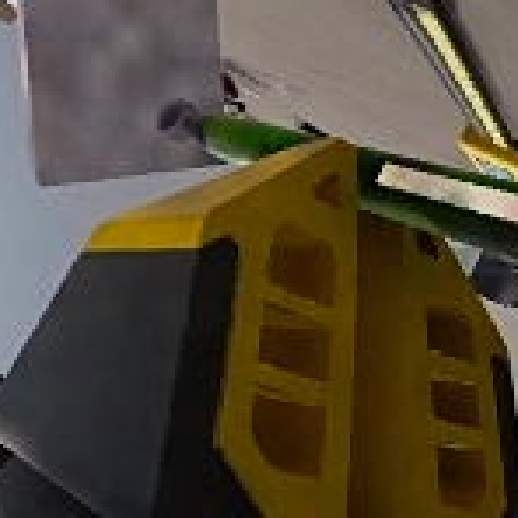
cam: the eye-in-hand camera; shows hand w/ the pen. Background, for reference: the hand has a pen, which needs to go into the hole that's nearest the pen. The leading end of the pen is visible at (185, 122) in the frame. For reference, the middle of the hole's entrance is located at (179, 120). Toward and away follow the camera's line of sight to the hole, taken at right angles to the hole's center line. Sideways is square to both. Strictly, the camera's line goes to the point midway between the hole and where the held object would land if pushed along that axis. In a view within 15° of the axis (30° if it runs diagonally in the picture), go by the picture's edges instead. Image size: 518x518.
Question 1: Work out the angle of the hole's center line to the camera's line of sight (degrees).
18 deg
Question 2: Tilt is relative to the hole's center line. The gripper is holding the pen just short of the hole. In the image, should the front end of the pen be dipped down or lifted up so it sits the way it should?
up
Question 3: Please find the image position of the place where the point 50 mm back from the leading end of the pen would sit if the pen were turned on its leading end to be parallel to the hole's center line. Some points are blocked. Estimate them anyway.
(259, 166)
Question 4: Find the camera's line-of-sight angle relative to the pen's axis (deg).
23 deg
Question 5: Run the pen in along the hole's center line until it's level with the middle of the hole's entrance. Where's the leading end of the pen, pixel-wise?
(179, 119)
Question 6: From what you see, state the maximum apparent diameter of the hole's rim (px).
44 px
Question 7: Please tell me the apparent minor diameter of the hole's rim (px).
41 px
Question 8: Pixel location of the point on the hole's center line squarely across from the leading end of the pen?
(185, 124)
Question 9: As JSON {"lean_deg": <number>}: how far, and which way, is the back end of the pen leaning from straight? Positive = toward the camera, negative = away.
{"lean_deg": -4}
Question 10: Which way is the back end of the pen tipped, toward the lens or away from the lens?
Away from the lens
